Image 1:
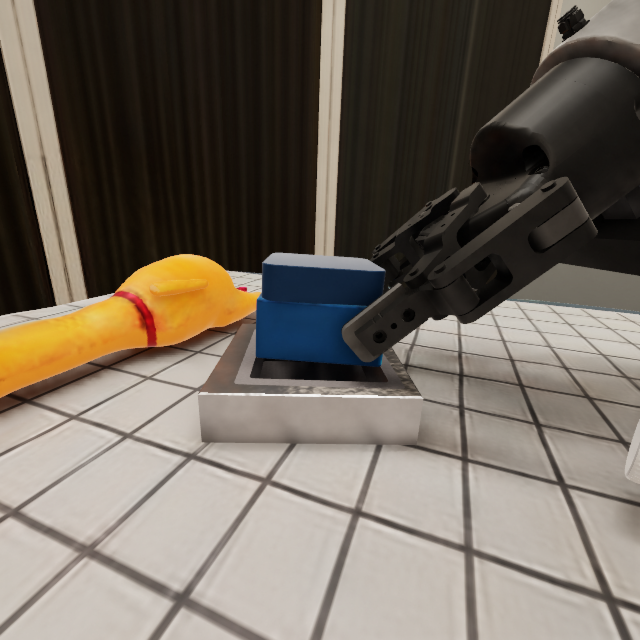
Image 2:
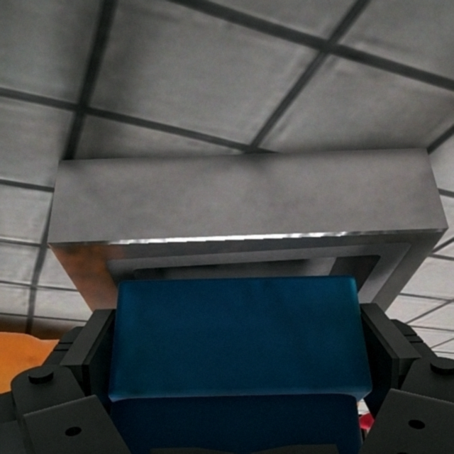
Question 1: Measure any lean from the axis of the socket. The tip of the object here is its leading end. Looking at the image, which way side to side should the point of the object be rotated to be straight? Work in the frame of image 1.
Right

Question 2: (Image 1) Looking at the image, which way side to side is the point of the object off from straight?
Left

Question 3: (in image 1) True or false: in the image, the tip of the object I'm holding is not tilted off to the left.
False

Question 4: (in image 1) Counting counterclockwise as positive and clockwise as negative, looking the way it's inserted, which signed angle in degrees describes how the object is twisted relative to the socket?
-2°

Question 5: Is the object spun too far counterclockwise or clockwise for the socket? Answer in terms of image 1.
Clockwise

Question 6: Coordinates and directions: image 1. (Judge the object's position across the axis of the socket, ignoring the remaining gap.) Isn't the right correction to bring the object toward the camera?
Yes

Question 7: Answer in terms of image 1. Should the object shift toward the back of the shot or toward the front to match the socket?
Toward the front

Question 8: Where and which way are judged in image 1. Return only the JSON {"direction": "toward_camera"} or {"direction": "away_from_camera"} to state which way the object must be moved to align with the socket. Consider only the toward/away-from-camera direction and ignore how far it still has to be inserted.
{"direction": "toward_camera"}
